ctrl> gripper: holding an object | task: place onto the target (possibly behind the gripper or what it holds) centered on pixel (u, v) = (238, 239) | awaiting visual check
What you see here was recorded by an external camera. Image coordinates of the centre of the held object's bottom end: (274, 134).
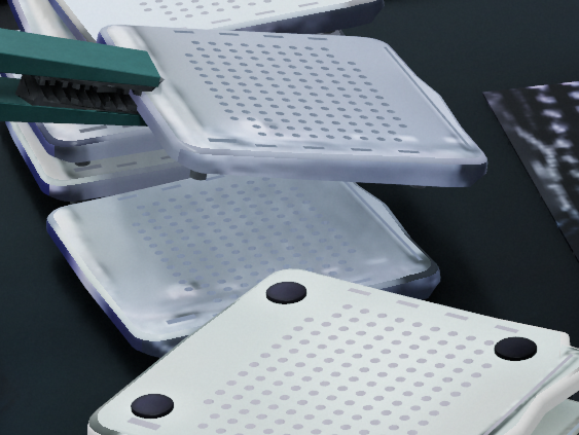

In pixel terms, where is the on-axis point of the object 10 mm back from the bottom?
(279, 109)

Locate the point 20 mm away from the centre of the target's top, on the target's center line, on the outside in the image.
(235, 191)

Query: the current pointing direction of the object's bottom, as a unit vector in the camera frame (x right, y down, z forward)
[-0.16, 0.90, 0.41]

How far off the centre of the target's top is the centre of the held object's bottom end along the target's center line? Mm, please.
45 mm

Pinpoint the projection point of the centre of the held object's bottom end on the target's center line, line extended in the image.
(231, 130)

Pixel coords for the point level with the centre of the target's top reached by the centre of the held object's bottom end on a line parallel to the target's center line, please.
(281, 243)

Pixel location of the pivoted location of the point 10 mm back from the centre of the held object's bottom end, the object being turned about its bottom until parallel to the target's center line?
(273, 110)

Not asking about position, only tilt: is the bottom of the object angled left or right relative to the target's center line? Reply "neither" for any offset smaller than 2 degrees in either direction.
Left

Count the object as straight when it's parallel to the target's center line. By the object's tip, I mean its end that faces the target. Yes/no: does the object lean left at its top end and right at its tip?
no

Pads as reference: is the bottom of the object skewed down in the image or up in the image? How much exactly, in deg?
89 degrees down

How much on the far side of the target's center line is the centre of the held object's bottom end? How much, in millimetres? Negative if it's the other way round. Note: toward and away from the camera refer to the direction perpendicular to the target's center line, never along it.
-6

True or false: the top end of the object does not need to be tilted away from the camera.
True

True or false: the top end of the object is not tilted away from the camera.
False

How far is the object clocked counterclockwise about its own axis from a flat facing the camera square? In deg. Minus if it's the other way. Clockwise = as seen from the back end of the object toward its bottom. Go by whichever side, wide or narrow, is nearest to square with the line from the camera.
21
